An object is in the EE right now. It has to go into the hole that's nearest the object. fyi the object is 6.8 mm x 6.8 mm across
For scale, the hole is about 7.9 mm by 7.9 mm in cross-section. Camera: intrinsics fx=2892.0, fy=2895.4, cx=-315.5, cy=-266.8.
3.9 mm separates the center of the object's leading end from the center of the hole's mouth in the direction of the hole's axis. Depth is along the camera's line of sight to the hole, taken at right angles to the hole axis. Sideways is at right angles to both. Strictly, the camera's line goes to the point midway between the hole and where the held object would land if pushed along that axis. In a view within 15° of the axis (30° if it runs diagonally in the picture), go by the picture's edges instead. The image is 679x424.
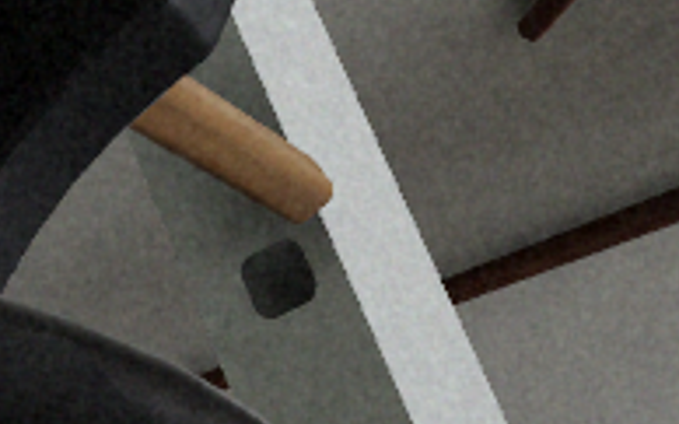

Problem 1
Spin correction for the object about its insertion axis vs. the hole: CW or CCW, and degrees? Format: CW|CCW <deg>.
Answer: CW 12.9
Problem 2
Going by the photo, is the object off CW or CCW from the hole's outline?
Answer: It's off 12.9° CCW.
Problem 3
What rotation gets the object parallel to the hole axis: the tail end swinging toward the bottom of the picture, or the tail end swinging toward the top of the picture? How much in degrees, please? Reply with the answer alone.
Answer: up, 0.1°
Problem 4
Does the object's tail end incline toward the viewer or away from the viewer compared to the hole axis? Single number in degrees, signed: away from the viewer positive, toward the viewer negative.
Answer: -1.2
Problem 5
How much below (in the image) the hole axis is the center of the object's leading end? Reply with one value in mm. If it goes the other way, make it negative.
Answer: -10
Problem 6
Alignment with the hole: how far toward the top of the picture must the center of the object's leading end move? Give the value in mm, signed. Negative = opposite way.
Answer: -10
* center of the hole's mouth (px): (278, 279)
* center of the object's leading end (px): (301, 190)
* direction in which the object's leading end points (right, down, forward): [0.50, 0.33, 0.80]
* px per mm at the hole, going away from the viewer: 8.4
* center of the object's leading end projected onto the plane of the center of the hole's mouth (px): (313, 197)
